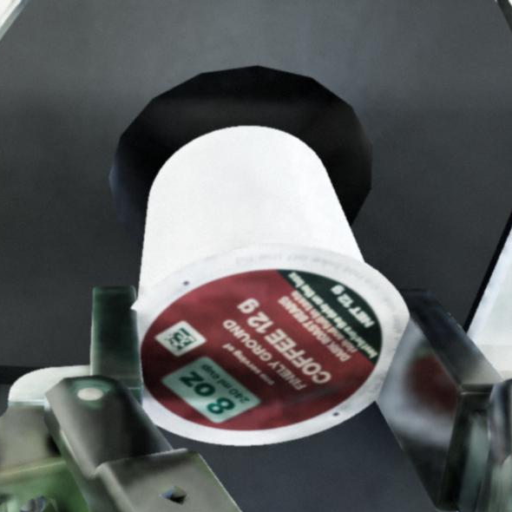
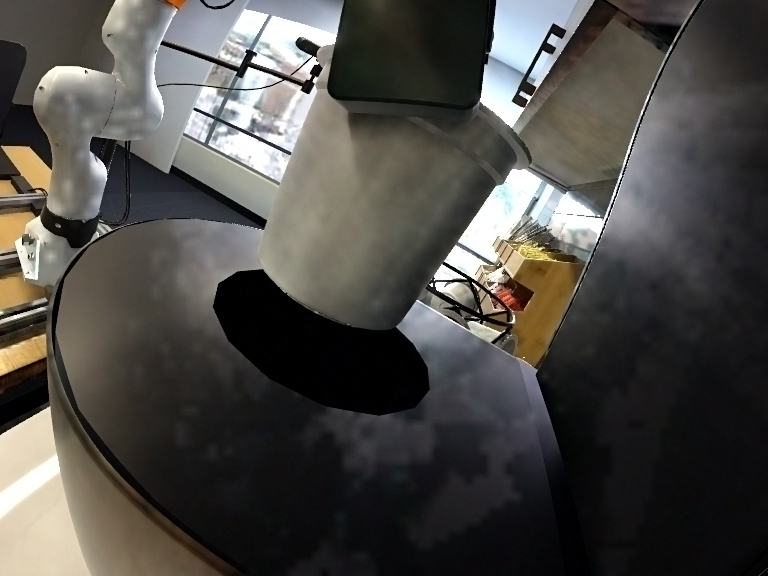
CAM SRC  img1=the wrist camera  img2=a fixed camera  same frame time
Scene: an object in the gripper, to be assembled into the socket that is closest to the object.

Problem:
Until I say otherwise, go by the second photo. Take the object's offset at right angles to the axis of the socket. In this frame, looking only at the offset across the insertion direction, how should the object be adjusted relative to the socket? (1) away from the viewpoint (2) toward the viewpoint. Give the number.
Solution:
1

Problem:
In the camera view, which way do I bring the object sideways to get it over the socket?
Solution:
To the right

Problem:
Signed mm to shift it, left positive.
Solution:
-4 mm
